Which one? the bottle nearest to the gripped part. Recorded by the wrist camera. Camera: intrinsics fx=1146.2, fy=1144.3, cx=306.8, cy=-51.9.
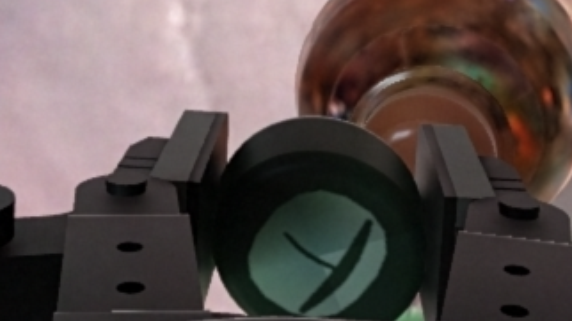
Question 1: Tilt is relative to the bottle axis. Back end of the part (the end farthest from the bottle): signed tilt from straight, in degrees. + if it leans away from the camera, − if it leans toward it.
3°

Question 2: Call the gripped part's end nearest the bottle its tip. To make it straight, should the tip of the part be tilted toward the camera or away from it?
The tip should be tilted 3° away from the camera.

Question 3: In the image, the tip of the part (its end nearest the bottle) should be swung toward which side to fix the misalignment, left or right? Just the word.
right

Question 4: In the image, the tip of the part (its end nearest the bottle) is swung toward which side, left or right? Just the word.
left

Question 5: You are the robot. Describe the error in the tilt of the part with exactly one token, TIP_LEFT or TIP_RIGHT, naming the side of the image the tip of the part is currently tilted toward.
TIP_LEFT

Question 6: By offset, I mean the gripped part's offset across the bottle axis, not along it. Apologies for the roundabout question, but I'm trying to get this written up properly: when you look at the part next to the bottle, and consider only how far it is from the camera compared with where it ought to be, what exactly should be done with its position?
Move it farther from the camera

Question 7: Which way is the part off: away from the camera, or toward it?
toward

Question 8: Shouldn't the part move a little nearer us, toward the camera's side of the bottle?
No

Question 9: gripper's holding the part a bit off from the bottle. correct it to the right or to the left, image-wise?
to the right

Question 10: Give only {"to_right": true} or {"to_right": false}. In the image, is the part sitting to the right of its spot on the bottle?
{"to_right": false}
